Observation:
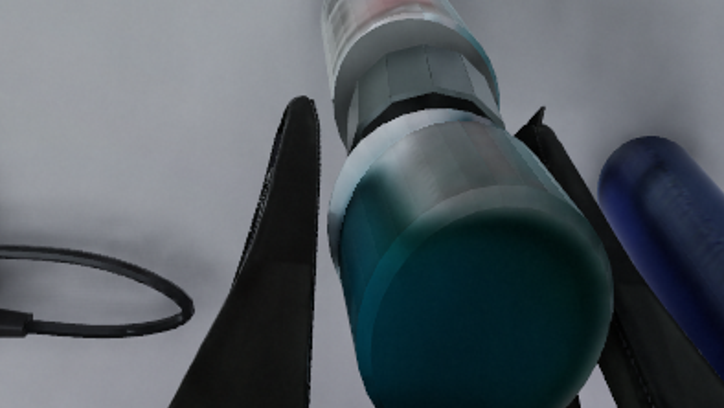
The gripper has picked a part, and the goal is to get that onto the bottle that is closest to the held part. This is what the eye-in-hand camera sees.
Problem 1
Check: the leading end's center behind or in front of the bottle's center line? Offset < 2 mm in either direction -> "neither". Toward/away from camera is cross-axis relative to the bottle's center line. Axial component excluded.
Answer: neither

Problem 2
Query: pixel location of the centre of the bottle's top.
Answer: [430, 161]

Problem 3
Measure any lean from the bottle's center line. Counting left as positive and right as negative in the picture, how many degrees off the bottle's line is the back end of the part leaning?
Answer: -6°

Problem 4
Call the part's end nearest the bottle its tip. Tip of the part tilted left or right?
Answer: Left

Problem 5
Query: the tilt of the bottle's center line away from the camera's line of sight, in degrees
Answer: 32°

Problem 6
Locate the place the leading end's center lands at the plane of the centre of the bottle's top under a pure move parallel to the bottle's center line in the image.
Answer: [426, 165]

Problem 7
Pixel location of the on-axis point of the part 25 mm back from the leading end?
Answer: [479, 350]

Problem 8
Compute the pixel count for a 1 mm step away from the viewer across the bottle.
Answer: 4.6

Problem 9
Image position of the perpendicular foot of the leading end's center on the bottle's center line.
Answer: [442, 226]

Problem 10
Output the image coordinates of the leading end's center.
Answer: [438, 232]

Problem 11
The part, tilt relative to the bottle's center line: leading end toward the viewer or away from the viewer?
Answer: Away

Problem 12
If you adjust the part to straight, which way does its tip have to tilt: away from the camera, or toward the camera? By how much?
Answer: Toward the camera, 2 degrees
